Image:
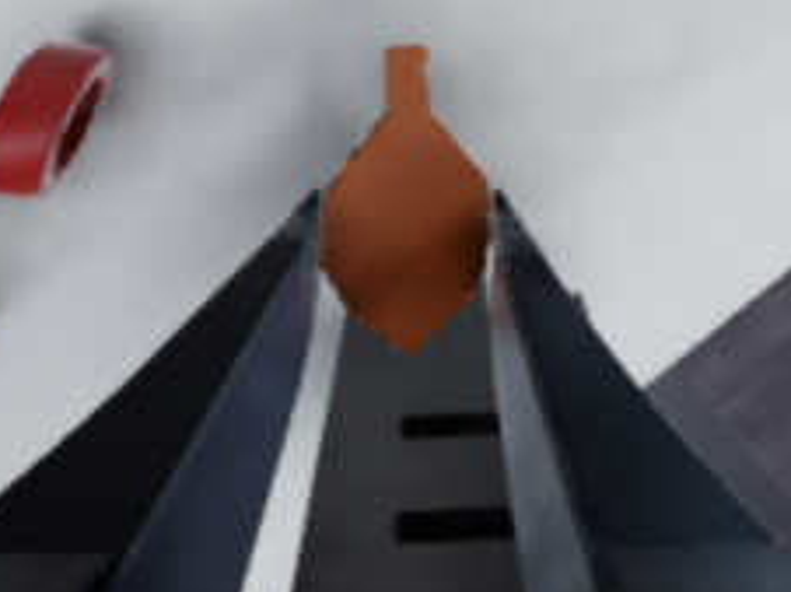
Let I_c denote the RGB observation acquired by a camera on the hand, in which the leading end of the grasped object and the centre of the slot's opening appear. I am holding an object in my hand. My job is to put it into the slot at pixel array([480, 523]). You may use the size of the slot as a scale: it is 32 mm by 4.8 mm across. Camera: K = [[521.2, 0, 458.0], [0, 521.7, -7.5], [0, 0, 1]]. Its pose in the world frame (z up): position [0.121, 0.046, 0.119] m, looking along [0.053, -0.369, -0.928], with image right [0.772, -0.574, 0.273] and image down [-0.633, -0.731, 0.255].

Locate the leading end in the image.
[409, 350]

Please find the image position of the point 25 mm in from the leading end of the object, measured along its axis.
[408, 219]

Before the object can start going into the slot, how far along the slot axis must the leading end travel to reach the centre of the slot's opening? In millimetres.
28.3 mm

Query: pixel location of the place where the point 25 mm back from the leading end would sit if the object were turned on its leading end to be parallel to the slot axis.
[404, 239]

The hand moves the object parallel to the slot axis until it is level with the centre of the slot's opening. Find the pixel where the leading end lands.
[414, 459]

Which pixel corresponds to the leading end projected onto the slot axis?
[481, 407]

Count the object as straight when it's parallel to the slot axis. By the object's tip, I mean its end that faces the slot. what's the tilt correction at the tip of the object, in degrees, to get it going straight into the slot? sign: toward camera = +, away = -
-14°

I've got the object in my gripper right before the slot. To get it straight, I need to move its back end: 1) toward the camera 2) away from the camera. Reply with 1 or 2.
1

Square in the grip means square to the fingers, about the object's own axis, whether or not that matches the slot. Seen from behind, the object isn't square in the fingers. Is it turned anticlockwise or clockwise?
anticlockwise

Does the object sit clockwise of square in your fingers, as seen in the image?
No

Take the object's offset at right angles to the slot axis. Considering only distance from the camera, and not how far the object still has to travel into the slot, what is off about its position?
It is too far from the camera

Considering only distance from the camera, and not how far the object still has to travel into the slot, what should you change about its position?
Move it closer to the camera

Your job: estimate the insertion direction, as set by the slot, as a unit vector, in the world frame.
[-0.59, -0.81, 0.00]

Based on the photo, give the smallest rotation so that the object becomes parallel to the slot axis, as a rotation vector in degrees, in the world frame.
[11, -8, 4]

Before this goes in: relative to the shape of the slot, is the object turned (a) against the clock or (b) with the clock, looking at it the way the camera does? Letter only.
a

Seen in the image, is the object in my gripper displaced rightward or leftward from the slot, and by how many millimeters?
Leftward, 12.6 mm

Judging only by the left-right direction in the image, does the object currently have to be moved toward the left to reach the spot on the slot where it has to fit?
No

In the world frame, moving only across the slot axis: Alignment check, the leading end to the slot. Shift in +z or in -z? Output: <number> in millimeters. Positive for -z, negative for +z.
-13.6

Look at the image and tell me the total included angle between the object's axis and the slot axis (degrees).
14
